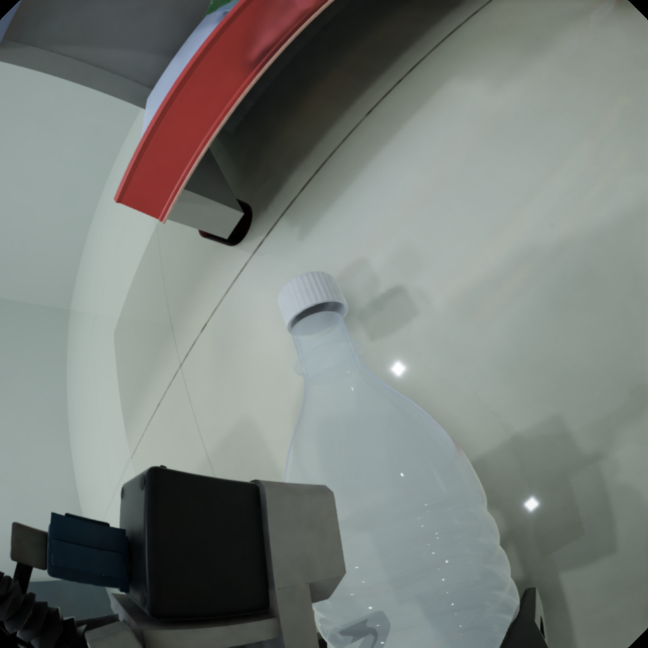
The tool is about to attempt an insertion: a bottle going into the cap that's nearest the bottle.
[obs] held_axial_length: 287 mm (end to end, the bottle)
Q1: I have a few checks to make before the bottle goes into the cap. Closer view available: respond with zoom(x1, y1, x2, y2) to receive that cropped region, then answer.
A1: zoom(230, 290, 490, 550)
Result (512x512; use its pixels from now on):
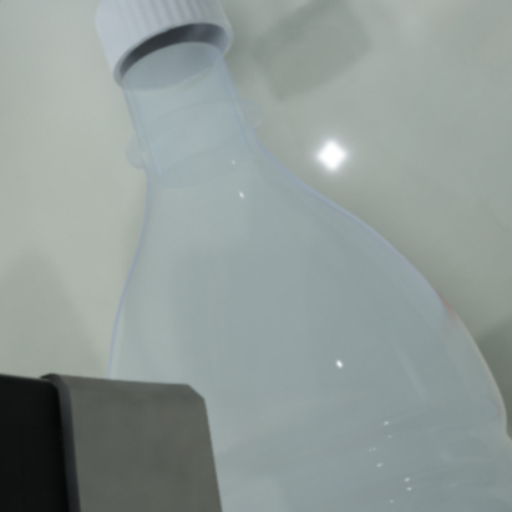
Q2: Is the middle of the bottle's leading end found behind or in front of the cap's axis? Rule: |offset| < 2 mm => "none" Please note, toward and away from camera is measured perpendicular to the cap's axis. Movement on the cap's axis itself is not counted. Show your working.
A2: Leading end at (172, 73), cap at (174, 57)
Gap along the axis ≈ 1.9 mm
Pushed straight in, it lands at (170, 66)
Its miss has a component of 6.3 px away from the viewer
Scale that way ≈ 1.88 px/mm
Offset = 6.3 / 1.88 = 3.4 mm
So: Behind
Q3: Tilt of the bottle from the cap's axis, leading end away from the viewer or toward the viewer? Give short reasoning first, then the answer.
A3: If it were straight, the bottle would be seen about 65° from end-on
It's seen about 62° from end-on
Its back end leans 65 - 62 = 3° toward the viewer, so its leading end points away from the viewer
So: Away
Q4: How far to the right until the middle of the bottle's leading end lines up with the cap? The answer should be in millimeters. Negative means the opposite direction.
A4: +1.8
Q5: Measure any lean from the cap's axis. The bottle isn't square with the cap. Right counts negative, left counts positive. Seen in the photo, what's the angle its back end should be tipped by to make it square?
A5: -2°
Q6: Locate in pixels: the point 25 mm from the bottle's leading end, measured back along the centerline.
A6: (205, 167)
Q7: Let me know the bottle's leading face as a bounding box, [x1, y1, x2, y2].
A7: [121, 42, 222, 100]
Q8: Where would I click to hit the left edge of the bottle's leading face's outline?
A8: (123, 90)
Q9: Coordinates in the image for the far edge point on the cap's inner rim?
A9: (183, 80)
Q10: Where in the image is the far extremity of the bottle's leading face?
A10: (181, 94)
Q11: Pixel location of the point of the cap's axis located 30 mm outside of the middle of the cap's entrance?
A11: (222, 173)
